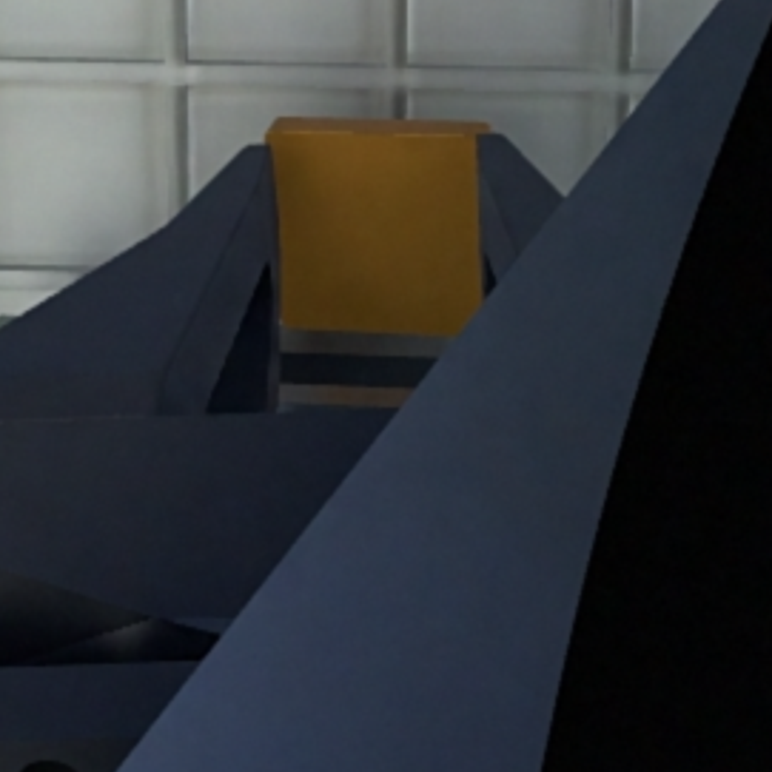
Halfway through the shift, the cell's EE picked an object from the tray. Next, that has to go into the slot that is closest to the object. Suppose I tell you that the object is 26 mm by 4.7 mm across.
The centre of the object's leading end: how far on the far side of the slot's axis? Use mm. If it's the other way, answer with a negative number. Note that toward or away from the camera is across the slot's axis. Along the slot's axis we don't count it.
7
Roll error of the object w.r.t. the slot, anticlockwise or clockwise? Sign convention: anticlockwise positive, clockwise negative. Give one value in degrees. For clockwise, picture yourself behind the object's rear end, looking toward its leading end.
-8
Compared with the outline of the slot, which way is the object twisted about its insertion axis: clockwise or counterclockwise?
It's twisted clockwise.
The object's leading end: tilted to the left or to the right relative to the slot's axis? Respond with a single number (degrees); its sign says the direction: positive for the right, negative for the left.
4
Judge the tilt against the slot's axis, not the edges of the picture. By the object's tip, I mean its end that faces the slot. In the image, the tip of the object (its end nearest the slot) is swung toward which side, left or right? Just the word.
right
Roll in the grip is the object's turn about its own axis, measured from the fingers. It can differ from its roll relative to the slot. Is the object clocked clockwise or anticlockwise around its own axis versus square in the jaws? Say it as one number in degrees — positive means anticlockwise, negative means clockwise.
-12
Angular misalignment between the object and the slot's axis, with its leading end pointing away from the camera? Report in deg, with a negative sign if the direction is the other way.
-3
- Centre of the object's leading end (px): (390, 324)
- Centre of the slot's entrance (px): (386, 371)
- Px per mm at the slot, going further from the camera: 4.8
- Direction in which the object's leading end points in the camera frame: [0.07, 0.91, 0.41]
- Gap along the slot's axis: 2 mm
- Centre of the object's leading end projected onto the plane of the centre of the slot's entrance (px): (390, 339)
